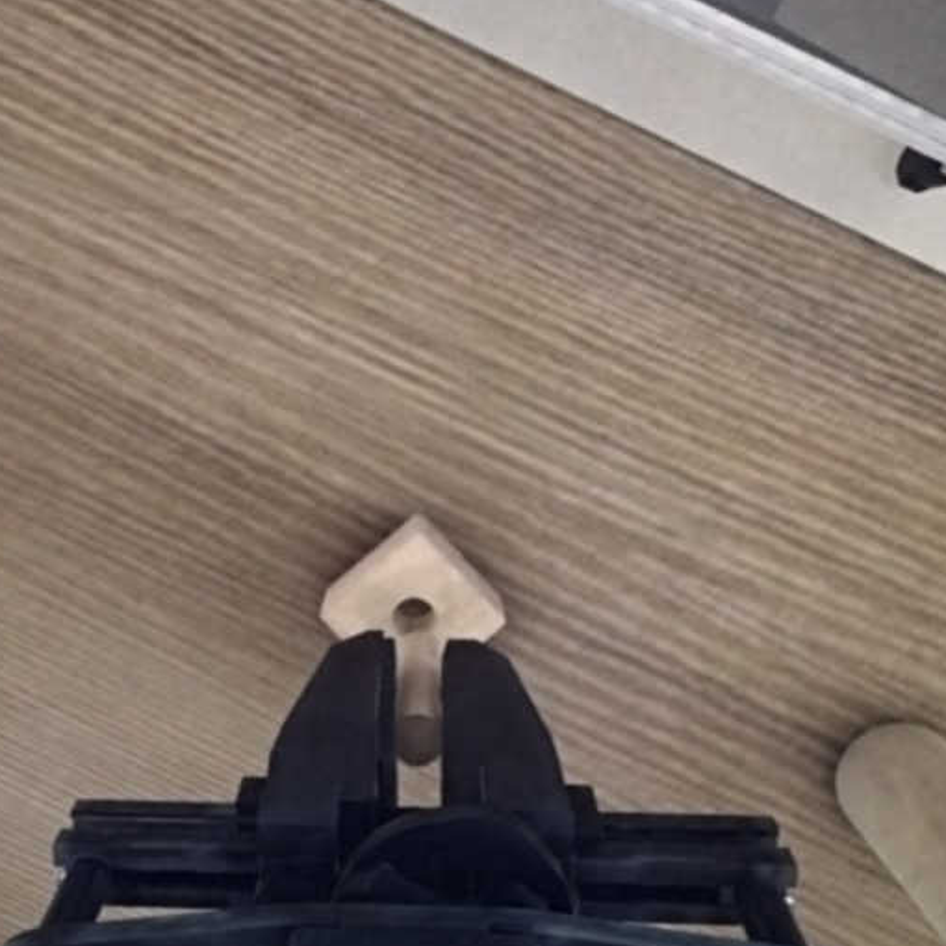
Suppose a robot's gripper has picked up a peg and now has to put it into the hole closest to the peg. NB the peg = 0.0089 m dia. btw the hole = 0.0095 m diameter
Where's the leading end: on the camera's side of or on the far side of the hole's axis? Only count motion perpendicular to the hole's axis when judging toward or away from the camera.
Far side
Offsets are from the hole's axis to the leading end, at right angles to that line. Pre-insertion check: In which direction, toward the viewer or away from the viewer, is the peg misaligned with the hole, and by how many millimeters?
Away from the viewer, 3.1 mm
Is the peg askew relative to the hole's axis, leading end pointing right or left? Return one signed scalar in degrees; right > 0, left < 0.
1
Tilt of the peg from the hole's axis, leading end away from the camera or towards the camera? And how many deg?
Away, 5°
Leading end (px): (420, 650)
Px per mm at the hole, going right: 4.5
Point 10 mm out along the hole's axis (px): (413, 637)
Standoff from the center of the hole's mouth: 9.1 mm
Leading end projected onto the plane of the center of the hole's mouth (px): (420, 633)
